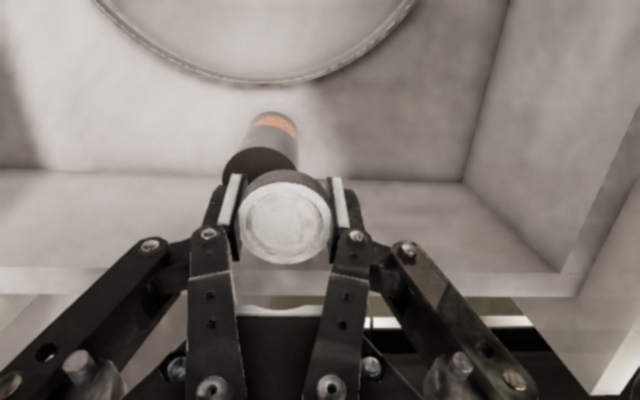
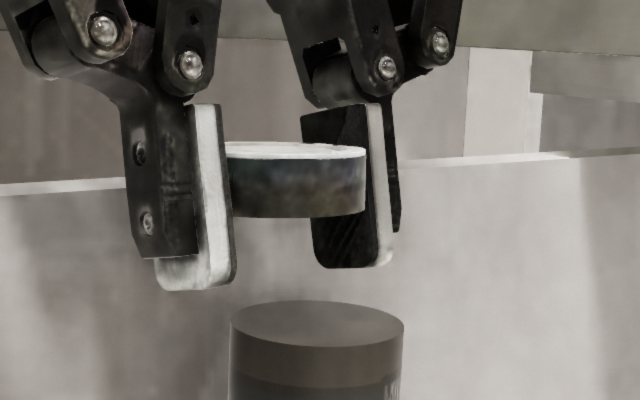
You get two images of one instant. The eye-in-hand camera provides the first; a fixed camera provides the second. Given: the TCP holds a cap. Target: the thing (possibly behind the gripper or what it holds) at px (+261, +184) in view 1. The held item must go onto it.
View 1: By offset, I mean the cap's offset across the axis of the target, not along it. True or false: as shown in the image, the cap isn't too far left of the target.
True
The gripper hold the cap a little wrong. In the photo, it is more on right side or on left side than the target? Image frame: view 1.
Right side
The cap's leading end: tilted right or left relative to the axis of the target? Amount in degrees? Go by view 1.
0°
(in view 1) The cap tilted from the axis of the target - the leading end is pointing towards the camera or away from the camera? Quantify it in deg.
Towards, 3°
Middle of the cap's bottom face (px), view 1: x=286, y=210
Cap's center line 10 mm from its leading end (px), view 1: x=285, y=222
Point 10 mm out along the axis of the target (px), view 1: x=259, y=192
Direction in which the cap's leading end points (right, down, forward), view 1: [-0.05, -0.48, 0.87]
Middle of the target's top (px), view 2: x=317, y=321
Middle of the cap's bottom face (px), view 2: x=273, y=206
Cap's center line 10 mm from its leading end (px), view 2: x=273, y=160
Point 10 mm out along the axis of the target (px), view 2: x=319, y=279
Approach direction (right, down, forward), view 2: [-0.04, 0.99, 0.15]
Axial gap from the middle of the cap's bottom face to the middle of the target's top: 27.8 mm
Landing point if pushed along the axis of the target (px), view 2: x=268, y=329
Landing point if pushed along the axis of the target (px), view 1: x=287, y=185
